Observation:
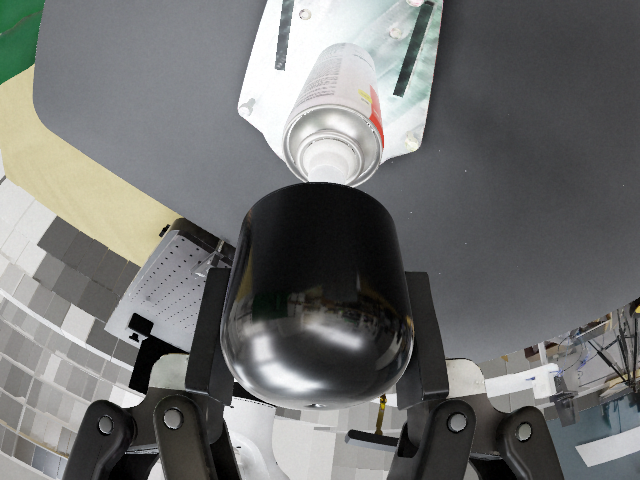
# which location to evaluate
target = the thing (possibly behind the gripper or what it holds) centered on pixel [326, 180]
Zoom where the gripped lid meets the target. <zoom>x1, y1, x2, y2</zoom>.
<zoom>180, 50, 510, 380</zoom>
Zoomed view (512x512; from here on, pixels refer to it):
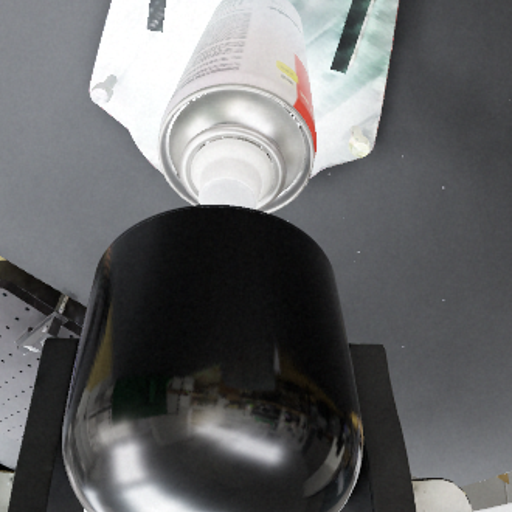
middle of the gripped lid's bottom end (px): (214, 301)
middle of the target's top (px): (227, 202)
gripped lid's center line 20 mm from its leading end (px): (213, 380)
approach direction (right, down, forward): [0.11, -0.76, 0.64]
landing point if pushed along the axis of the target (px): (231, 195)
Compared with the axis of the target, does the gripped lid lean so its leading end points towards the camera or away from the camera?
away
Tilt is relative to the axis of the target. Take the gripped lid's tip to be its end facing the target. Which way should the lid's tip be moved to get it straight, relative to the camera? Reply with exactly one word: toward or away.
toward
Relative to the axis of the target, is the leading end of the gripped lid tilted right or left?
left
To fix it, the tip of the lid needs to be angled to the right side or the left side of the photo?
It needs to be angled to the right side.
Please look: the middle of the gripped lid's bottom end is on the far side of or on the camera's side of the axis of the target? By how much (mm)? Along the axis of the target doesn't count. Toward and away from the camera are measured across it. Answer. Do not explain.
2.6 mm to the camera's side
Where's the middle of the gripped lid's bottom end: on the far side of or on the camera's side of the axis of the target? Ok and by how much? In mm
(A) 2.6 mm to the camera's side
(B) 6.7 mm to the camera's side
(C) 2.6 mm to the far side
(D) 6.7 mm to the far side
A
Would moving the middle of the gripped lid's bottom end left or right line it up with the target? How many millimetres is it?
0.6 mm left
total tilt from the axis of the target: 6°
